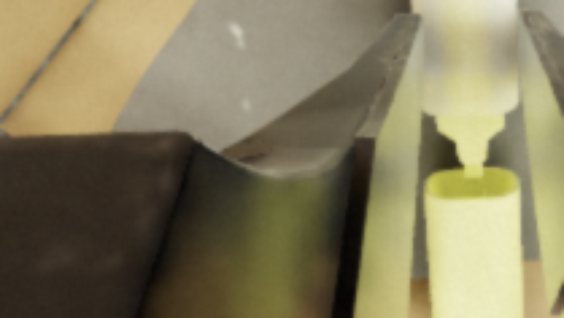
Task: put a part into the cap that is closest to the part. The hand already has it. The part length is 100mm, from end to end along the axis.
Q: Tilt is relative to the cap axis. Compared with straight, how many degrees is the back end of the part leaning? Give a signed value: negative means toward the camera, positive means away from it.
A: -13°
